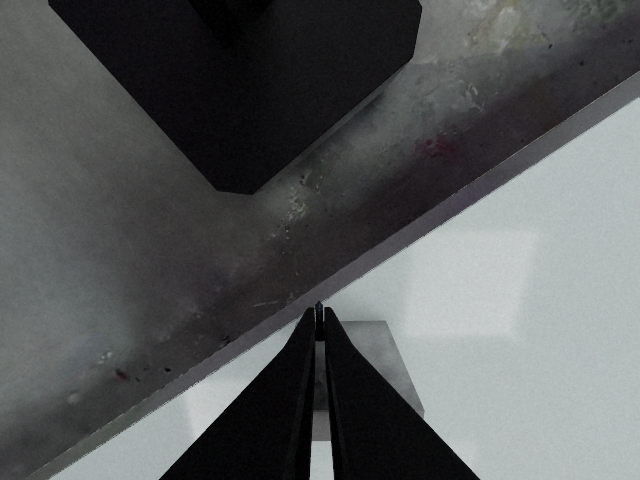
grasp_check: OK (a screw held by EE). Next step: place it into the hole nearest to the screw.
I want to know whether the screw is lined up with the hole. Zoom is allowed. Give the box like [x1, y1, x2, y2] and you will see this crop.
[230, 290, 370, 430]
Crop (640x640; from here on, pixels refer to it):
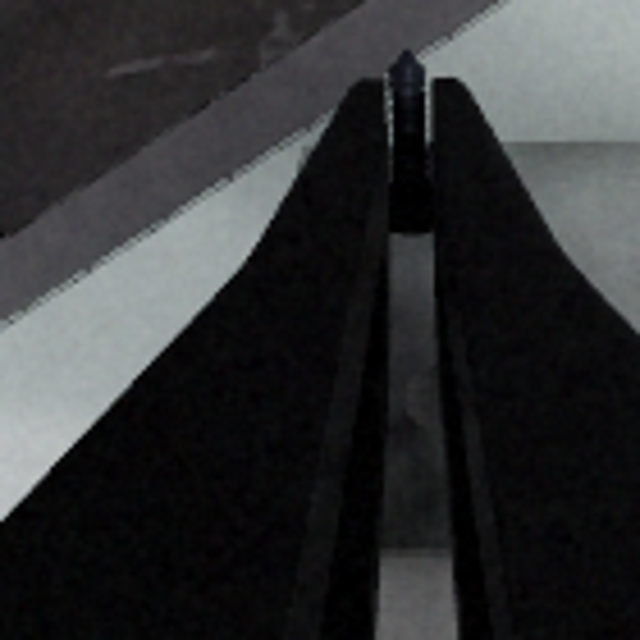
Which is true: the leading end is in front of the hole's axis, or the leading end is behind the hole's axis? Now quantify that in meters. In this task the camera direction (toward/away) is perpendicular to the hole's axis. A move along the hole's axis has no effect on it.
0.0036 m behind
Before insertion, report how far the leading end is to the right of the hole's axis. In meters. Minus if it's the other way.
-0.0029
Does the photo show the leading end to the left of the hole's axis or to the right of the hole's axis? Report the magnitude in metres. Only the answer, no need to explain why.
0.0029 m left
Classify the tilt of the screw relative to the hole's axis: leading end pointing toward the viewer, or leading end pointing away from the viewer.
away
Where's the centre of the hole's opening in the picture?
(444, 397)
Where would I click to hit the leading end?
(411, 208)
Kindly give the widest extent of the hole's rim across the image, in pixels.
82
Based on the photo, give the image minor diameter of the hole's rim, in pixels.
67
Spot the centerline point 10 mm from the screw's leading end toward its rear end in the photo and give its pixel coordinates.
(408, 126)
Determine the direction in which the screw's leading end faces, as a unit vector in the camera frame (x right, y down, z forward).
[0.02, 0.93, 0.36]
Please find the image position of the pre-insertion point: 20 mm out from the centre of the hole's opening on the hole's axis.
(442, 231)
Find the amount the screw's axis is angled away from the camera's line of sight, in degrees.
47
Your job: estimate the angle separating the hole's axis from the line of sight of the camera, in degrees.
43
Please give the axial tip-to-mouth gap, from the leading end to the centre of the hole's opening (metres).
0.0197
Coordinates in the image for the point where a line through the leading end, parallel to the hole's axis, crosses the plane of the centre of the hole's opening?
(415, 368)
